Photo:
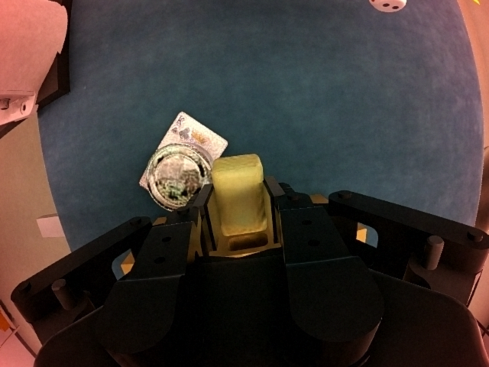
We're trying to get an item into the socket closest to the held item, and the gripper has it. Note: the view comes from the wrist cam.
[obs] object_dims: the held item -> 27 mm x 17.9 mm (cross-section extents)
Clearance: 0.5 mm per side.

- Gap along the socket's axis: 16.0 mm
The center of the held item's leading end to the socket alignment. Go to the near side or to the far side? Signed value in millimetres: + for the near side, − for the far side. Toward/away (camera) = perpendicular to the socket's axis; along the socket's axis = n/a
-11.8
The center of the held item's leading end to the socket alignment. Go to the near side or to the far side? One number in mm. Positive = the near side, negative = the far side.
-11.8
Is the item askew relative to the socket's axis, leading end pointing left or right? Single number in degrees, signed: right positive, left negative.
0
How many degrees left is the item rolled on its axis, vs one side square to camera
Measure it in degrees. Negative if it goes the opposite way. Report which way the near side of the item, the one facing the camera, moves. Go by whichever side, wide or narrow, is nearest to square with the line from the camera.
1
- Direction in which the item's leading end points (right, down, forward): [0.12, 0.91, 0.39]
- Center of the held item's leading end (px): (245,228)
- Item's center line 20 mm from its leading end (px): (240,198)
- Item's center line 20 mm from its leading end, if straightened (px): (240,196)
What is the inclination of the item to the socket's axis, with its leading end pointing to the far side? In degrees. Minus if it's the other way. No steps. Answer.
10
